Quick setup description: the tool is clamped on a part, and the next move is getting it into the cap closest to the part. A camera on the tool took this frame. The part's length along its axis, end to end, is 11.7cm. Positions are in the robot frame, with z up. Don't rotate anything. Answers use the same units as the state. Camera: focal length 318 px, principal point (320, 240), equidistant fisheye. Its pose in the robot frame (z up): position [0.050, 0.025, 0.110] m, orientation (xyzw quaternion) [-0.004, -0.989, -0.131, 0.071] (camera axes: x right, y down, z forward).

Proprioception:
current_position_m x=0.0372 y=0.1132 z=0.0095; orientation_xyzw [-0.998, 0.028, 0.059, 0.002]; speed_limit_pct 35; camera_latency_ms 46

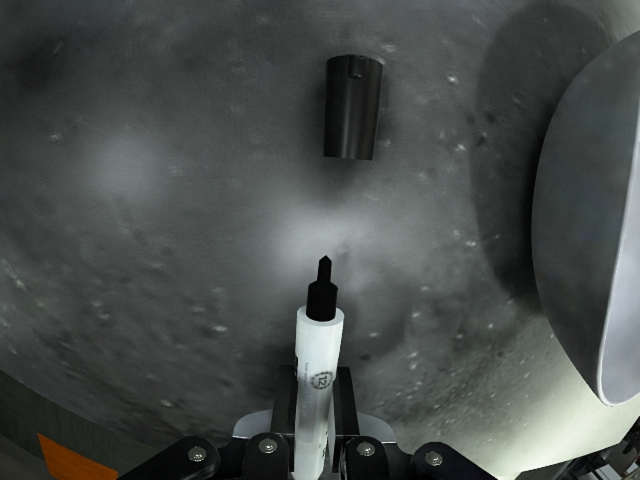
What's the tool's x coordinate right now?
0.0372
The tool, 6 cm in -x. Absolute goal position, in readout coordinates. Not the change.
x=-0.0228 y=0.1132 z=0.0095
